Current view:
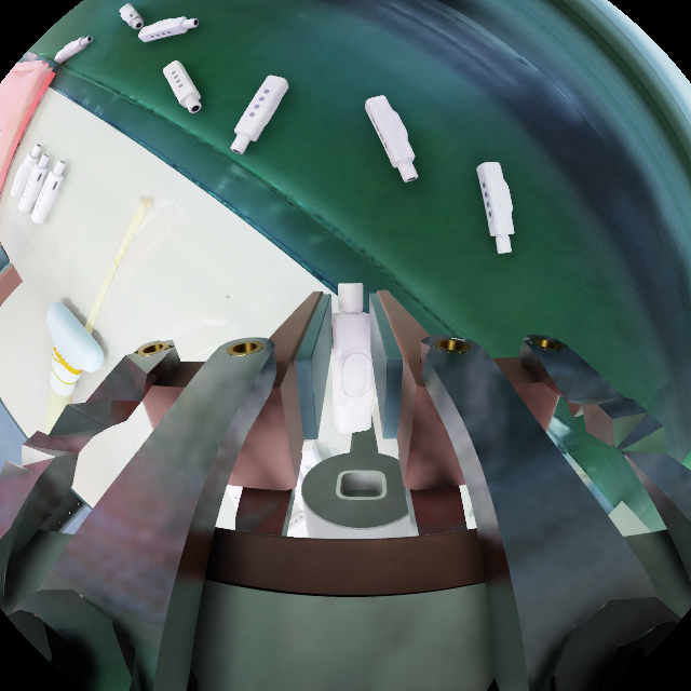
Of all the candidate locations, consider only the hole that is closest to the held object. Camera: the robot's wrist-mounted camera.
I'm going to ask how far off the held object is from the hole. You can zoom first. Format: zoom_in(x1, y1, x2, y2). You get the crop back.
zoom_in(190, 260, 470, 540)
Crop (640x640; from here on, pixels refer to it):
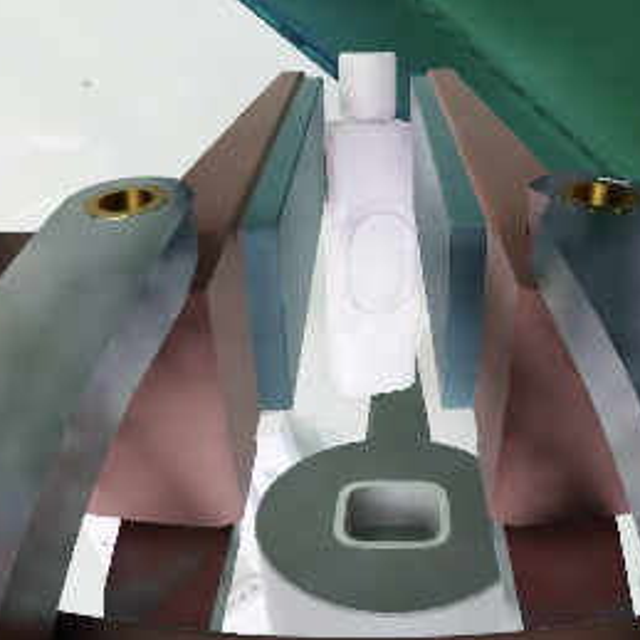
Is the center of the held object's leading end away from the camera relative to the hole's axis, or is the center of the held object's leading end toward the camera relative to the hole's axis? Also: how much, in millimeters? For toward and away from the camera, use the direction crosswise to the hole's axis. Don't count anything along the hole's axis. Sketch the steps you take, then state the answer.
Leading end at (371, 378), hole at (392, 513)
Gap along the axis ≈ 21.1 mm
Pushed straight in, it lands at (372, 471)
Its miss has a component of 41.9 px away from the camera
Scale that way ≈ 3.3 px/mm
Offset = 41.9 / 3.3 = 12.7 mm
Answer: Away, 12.7 mm
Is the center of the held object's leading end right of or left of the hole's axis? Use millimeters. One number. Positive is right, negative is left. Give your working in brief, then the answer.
Leading end at (371, 378), hole at (392, 513)
Gap along the axis ≈ 21.1 mm
Pushed straight in, it lands at (372, 471)
Its miss has a component of 19.8 px left
Scale that way ≈ 5.41 px/mm
Offset = 19.8 / 5.41 = 3.7 mm
Answer: -3.7
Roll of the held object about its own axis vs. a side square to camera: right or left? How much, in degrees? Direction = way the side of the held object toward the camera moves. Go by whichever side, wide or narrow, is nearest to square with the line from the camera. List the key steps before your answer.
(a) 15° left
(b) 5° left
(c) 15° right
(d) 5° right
Across its leading end, its midline runs from (332, 383) to (408, 372)
Square to the camera, that would run from (332, 378) to (410, 377)
So it's rolled about 15° right
Answer: c
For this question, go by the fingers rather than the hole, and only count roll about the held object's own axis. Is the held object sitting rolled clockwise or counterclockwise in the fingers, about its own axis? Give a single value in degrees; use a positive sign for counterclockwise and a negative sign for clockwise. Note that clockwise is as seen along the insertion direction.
15
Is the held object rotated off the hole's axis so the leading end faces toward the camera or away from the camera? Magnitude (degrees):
Away, 1°
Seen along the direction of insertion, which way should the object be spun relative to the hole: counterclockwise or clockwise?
It should be spun clockwise.
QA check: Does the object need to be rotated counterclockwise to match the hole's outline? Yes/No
No
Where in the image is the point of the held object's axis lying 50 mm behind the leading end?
(368, 96)
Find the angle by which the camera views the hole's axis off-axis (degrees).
49°
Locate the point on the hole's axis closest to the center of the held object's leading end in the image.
(392, 416)
